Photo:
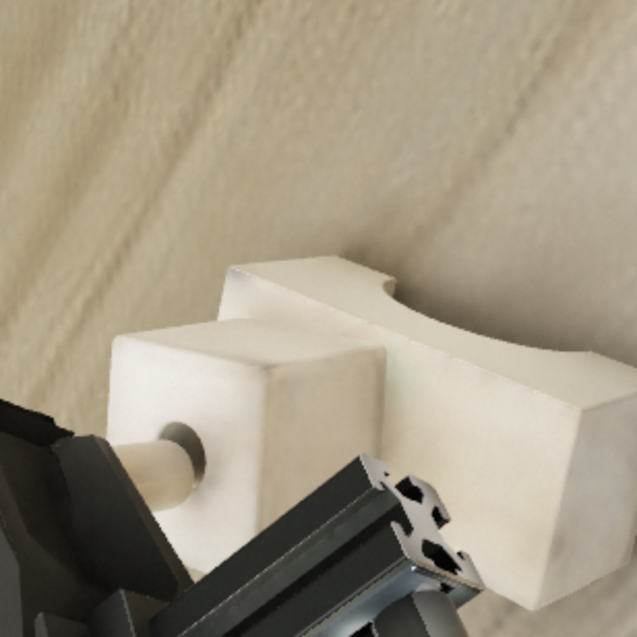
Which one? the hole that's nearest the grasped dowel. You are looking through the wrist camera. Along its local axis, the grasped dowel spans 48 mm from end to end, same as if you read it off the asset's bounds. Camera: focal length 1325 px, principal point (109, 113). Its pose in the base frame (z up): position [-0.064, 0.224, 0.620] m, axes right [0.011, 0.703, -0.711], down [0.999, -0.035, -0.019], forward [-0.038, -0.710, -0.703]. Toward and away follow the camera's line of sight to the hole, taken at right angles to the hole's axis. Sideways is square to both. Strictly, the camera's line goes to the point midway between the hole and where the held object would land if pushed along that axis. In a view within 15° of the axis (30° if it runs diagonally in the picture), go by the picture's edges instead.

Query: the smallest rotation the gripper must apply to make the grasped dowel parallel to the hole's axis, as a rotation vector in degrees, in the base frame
[12, 7, 0]
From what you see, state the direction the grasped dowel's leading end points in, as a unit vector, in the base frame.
[0.11, -0.21, -0.97]
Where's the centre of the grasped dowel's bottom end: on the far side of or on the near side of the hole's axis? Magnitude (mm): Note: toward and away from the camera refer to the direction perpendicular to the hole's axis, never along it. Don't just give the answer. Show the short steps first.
Leading end at (166, 474), hole at (178, 456)
Gap along the axis ≈ 3.2 mm
Pushed straight in, it lands at (182, 470)
Its miss has a component of 0.3 px to the near side
Scale that way ≈ 5.15 px/mm
Offset = 0.3 / 5.15 = 0.1 mm
Answer: 0.1 mm to the near side
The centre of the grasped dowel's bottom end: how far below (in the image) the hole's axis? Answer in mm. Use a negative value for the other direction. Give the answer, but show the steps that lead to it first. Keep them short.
Leading end at (166, 474), hole at (178, 456)
Gap along the axis ≈ 3.2 mm
Pushed straight in, it lands at (182, 470)
Its miss has a component of 13.6 px toward the bottom of the picture
Scale that way ≈ 7.4 px/mm
Offset = 13.6 / 7.4 = 1.8 mm
Answer: 1.8
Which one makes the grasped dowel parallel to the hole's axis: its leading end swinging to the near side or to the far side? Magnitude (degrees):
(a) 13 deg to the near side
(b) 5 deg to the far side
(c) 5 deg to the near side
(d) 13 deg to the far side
a
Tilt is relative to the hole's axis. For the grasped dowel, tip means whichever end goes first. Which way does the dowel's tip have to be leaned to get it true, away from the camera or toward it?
Toward
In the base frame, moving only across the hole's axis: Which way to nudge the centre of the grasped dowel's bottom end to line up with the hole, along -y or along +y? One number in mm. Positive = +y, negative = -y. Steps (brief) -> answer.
Move toward the bottom of the picture ≈ -1.8 mm, along [0.95, 0.31, 0.00]
Move to the far side ≈ 0.1 mm, along [0.31, -0.95, 0.00]
y: -1.8 × 0.31 + 0.1 × -0.95 = -0.7 mm
Answer: -0.7
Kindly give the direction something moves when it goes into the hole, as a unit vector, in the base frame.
[0.00, 0.00, -1.00]
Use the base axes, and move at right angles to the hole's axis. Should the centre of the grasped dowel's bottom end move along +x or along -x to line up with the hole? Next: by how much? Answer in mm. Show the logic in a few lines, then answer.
Move toward the bottom of the picture ≈ -1.8 mm, along [0.95, 0.31, 0.00]
Move to the far side ≈ 0.1 mm, along [0.31, -0.95, 0.00]
x: -1.8 × 0.95 + 0.1 × 0.31 = -1.7 mm
Answer: 1.7 mm -x
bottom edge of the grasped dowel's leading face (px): (173, 508)
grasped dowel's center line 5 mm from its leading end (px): (147, 477)
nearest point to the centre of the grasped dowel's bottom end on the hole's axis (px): (162, 460)
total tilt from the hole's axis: 14 deg
